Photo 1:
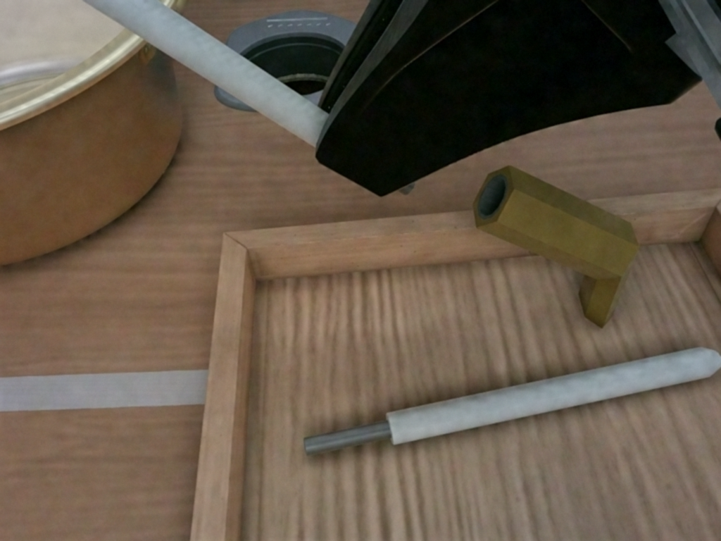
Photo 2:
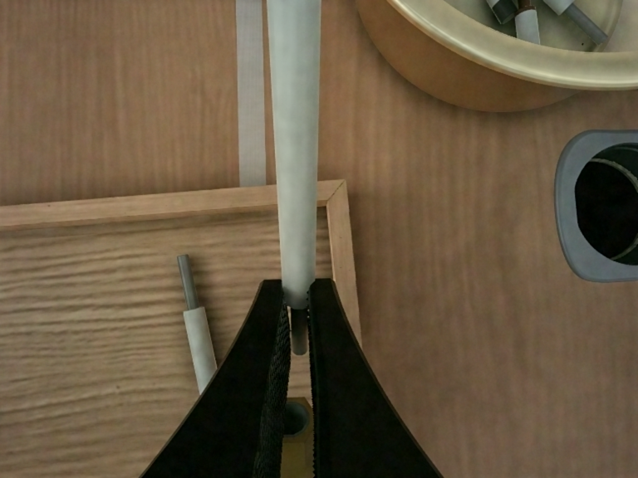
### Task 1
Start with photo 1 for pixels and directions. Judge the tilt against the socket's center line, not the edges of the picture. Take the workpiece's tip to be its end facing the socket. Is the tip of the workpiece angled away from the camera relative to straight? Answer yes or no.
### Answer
yes
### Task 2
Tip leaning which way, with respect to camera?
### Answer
Away from the camera.
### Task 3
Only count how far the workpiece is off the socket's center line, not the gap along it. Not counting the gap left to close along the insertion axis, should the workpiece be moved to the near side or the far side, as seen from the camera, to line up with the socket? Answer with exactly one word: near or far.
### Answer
near
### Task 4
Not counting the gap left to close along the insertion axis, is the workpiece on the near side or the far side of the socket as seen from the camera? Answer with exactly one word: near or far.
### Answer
far
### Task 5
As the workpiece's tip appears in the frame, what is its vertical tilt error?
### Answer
Tip tilted down
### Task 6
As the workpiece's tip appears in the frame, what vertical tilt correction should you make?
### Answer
Tip tilted up
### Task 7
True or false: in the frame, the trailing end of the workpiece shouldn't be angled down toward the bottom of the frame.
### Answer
False
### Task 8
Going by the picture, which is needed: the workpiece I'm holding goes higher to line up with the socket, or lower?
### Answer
higher
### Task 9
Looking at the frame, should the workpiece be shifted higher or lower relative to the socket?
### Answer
Higher
